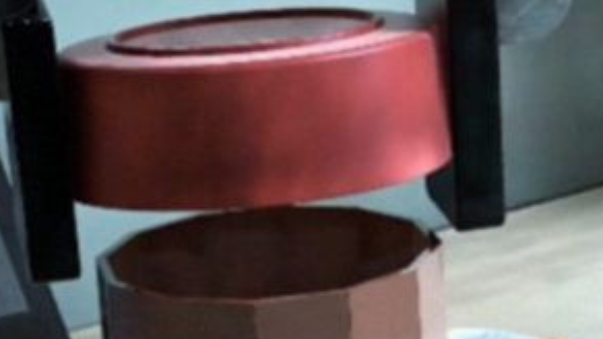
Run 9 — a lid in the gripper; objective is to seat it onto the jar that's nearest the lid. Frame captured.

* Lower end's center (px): [256, 170]
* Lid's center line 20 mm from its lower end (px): [244, 32]
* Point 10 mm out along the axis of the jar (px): [263, 181]
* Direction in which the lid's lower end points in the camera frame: [0.08, 0.99, 0.15]
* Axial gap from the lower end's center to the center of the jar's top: 12 mm
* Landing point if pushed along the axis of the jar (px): [262, 249]

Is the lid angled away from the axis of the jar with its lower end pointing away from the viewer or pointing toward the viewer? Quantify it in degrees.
Toward, 4.6 deg

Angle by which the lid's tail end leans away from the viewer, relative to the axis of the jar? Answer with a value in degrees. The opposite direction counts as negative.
4.6
